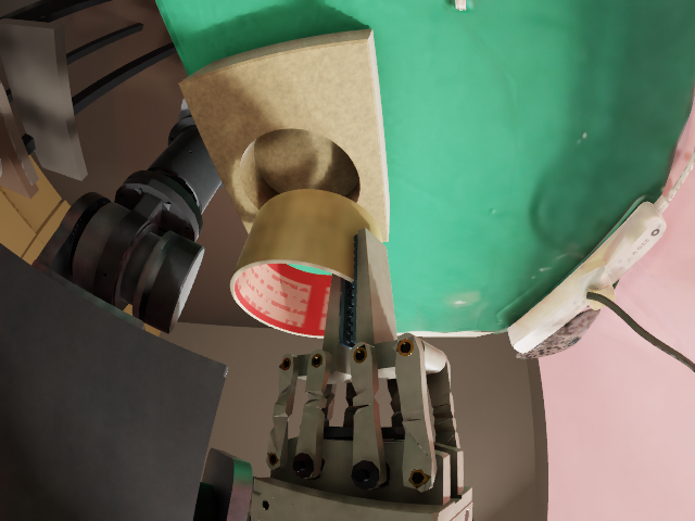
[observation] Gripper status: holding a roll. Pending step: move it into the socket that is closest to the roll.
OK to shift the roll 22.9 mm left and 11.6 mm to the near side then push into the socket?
Yes. It's already straight, so go ahead.
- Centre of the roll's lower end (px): [317, 239]
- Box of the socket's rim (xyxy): [239, 128, 360, 228]
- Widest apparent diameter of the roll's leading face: 128 px
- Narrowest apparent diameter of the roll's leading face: 85 px
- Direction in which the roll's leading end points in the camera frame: [0.11, -0.78, 0.61]
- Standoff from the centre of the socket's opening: 31.5 mm
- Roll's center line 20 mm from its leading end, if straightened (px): [311, 263]
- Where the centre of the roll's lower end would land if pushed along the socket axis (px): [325, 206]
